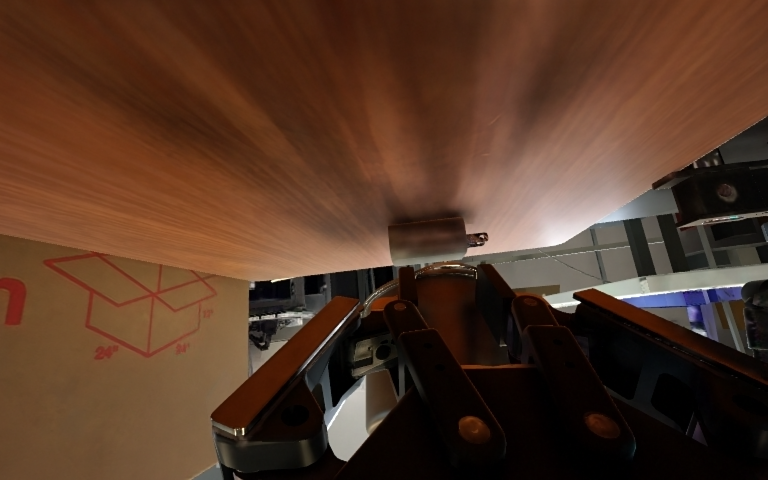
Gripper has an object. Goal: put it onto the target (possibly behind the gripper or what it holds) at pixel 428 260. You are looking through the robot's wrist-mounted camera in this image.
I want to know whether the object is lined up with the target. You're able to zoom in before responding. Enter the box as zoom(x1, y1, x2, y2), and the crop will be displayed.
zoom(330, 160, 600, 430)
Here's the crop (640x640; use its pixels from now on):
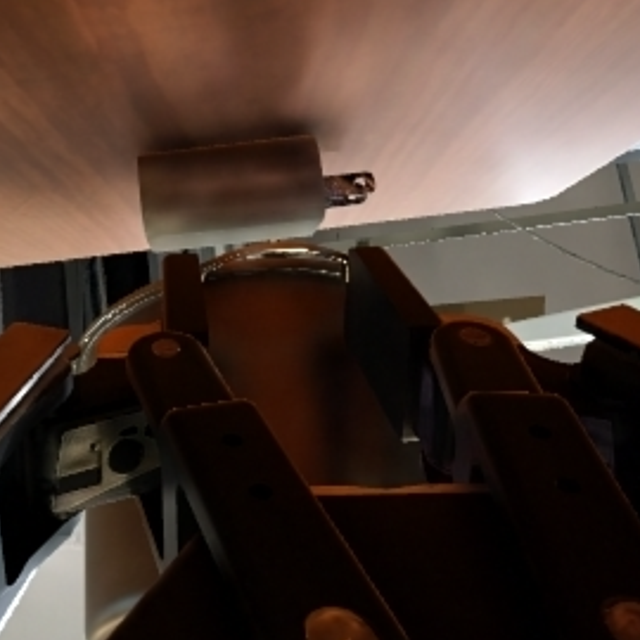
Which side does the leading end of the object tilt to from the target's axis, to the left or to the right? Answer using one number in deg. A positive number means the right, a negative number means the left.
-1
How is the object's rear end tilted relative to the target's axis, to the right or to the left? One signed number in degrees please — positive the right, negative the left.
+1
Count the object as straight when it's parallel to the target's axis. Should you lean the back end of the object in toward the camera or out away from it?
away
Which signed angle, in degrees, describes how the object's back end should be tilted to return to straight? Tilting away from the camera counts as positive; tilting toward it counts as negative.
+28°
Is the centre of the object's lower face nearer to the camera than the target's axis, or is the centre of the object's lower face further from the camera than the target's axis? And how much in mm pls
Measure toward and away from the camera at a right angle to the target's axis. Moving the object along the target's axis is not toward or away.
Unclear from this view: somewhere between 1.0 mm nearer and 16.0 mm further. I'd look again from closer, or from another side.
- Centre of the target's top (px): (232, 237)
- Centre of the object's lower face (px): (248, 363)
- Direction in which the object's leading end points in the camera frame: [-0.03, -0.75, 0.66]
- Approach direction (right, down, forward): [-0.09, -0.97, 0.24]
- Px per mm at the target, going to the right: 3.6
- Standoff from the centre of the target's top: 34.1 mm
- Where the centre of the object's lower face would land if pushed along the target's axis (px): (232, 240)
